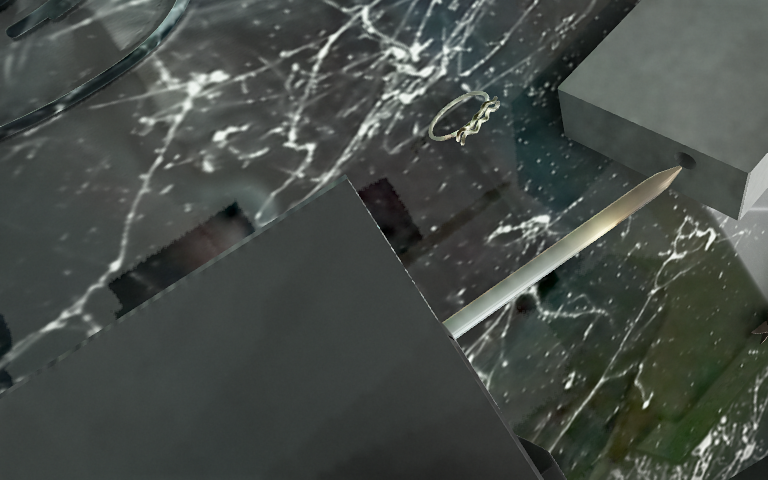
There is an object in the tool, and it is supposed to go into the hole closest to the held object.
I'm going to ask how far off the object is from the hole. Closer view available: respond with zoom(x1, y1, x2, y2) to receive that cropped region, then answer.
zoom(600, 110, 750, 260)
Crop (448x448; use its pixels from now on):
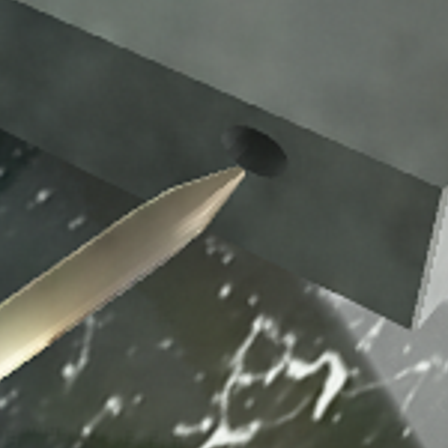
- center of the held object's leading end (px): (240, 171)
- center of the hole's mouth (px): (254, 151)
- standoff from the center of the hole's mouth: 5 mm
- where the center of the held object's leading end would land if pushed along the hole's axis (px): (278, 128)
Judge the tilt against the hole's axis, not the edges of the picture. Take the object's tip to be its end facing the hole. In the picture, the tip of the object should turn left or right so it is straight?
left
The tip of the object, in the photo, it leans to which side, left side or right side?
right
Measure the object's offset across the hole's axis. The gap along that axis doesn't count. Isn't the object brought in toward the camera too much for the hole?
Yes
